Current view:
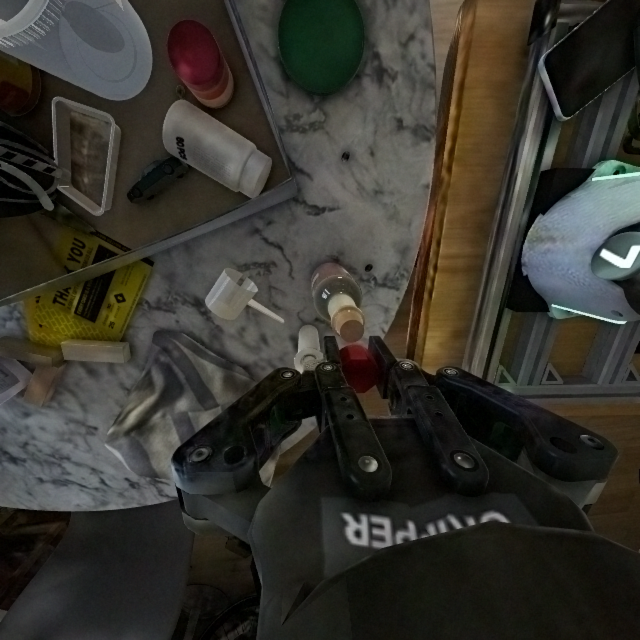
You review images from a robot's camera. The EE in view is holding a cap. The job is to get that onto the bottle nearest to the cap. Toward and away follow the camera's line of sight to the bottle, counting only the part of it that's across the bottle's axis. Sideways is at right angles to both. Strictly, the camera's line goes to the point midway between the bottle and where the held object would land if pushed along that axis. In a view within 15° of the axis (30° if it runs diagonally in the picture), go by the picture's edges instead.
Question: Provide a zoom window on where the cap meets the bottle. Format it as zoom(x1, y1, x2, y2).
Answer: zoom(290, 310, 390, 410)
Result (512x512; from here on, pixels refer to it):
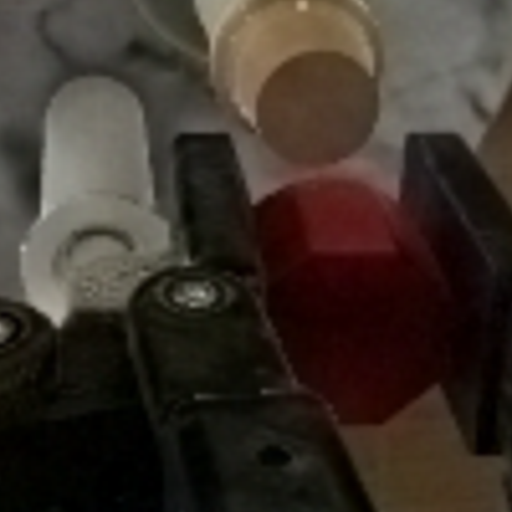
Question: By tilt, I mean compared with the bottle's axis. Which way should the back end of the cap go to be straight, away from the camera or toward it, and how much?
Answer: Toward the camera, 5 degrees.
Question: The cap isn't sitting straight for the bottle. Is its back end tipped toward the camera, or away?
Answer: Away
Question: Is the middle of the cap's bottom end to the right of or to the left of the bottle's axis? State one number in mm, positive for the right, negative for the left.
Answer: -7
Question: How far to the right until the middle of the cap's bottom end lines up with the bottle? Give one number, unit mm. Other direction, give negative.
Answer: 7
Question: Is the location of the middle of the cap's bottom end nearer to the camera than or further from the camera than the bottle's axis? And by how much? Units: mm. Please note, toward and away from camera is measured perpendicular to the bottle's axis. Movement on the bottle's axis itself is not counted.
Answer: 3 mm further
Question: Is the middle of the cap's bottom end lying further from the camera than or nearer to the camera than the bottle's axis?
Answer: Further
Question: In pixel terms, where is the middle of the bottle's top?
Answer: x=317, y=109
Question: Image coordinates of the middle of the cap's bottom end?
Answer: x=322, y=265
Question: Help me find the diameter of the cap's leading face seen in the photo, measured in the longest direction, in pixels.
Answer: 202
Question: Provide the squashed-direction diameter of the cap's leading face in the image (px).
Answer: 169
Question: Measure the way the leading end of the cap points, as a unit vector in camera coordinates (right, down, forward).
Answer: [-0.06, -0.42, 0.91]
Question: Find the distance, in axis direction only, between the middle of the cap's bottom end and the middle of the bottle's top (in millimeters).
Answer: 34
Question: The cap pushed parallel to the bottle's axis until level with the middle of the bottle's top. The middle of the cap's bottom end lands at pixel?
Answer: x=280, y=146
